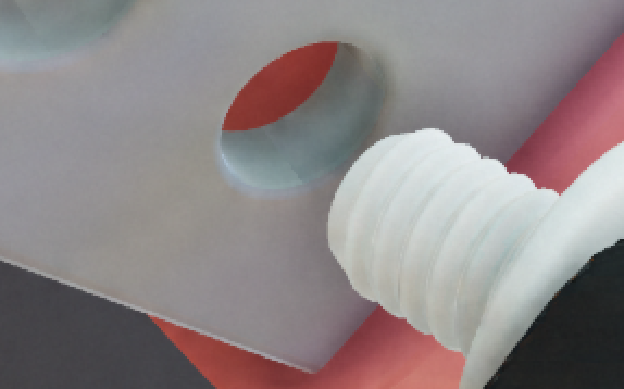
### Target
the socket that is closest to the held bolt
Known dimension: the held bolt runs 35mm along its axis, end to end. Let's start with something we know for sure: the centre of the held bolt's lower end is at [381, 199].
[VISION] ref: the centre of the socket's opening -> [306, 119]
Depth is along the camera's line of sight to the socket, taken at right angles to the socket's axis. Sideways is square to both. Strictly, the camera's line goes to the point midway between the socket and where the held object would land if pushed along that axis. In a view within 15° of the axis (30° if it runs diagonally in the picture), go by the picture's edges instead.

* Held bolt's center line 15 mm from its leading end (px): [517, 277]
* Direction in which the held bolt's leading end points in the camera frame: [-0.79, -0.38, 0.48]
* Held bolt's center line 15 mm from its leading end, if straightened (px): [473, 312]
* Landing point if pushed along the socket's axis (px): [329, 135]
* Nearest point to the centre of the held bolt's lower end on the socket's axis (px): [358, 184]
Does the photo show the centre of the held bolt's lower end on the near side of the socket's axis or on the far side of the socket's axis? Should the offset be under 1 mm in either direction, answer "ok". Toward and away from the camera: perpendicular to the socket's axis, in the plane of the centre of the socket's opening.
Far side
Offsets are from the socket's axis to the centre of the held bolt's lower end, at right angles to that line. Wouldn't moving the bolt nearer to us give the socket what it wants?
Yes
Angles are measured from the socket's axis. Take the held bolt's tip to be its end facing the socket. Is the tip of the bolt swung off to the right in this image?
No.
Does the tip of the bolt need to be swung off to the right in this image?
Yes.
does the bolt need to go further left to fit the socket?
yes
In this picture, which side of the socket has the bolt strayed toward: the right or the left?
It has strayed toward the right.
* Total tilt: 18°
